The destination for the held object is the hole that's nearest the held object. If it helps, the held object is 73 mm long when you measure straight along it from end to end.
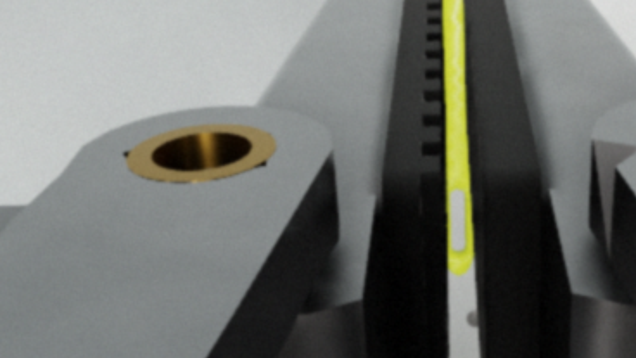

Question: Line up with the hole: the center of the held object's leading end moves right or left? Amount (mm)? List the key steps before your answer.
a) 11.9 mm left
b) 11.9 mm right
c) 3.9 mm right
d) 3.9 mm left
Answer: Leading end at (458, 274), hole at (489, 318)
Gap along the axis ≈ 6.8 mm
Pushed straight in, it lands at (459, 320)
Its miss has a component of 30.0 px left
Scale that way ≈ 7.77 px/mm
Offset = 30.0 / 7.77 = 3.9 mm
Final answer: c
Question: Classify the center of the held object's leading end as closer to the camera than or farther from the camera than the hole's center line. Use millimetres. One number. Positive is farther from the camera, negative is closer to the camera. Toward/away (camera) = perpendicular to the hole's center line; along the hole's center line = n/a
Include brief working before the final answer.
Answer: Leading end at (458, 274), hole at (489, 318)
Gap along the axis ≈ 6.8 mm
Pushed straight in, it lands at (459, 320)
Its miss has a component of 2.1 px closer to the camera
Scale that way ≈ 4.09 px/mm
Offset = 2.1 / 4.09 = 0.5 mm
Final answer: -0.5
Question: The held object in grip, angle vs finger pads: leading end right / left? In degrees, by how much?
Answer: 0 deg
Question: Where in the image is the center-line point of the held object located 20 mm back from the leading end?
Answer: (455, 124)
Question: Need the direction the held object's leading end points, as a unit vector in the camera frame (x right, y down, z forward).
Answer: [0.03, 0.87, 0.49]
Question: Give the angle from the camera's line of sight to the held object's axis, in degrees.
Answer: 60
